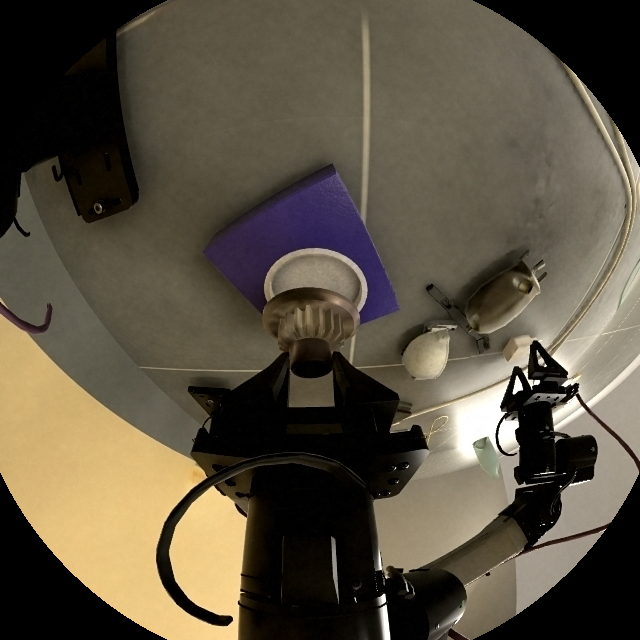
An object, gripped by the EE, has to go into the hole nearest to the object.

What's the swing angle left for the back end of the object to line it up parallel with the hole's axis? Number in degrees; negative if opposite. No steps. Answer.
0
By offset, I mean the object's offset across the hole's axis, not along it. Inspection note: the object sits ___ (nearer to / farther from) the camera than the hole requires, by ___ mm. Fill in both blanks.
Farther from, 7.3 mm
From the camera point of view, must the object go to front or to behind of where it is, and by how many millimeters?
To front, 7.3 mm
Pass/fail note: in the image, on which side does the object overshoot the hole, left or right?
Left
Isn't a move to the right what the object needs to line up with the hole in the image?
Yes
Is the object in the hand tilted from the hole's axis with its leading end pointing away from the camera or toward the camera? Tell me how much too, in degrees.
Toward, 8°
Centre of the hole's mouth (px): (316, 294)
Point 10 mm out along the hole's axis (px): (316, 302)
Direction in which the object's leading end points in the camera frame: [-0.01, -0.81, 0.58]
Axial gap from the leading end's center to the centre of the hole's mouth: 22.9 mm
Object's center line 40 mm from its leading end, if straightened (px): (311, 359)
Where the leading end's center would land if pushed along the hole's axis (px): (311, 300)
